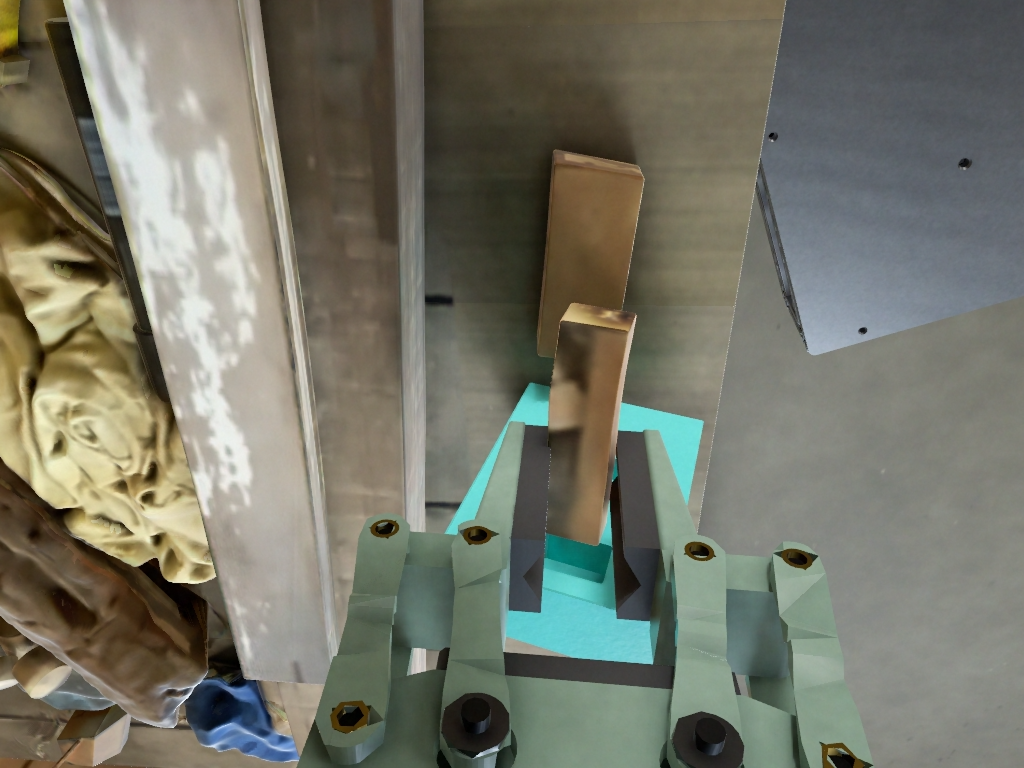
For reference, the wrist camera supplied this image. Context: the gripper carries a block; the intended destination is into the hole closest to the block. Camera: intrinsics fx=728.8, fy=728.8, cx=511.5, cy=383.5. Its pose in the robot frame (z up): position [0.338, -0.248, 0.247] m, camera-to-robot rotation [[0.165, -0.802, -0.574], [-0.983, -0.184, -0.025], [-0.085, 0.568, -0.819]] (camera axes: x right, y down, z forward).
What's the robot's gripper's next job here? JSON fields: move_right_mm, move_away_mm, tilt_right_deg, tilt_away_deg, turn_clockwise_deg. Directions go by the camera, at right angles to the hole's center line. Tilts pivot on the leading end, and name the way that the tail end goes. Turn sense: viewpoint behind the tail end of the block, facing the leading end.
{"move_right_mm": 0.1, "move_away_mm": 2.7, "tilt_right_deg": 1, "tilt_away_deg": 0, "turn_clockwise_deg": -2}
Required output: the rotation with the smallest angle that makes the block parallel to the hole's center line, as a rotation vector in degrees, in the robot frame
[0, 0, -1]
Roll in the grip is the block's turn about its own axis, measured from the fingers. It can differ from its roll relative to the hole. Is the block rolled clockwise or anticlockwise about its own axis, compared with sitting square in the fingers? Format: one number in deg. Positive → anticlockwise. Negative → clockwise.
-16
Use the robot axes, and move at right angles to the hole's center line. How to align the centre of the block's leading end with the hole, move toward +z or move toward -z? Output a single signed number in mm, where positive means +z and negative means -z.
-2.7
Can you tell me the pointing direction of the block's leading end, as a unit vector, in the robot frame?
[-0.99, -0.15, 0.00]
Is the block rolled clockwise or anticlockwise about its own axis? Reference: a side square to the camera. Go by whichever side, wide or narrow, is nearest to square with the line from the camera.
clockwise
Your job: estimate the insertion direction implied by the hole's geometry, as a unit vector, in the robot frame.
[-0.99, -0.13, 0.00]
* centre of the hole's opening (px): (573, 554)
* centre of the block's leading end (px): (576, 529)
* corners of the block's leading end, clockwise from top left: (555, 510), (607, 525), (597, 549), (544, 533)
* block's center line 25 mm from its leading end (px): (581, 464)
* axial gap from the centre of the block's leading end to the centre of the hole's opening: 13.8 mm
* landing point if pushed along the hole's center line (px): (572, 561)
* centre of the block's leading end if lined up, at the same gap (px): (577, 522)
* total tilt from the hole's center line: 1°
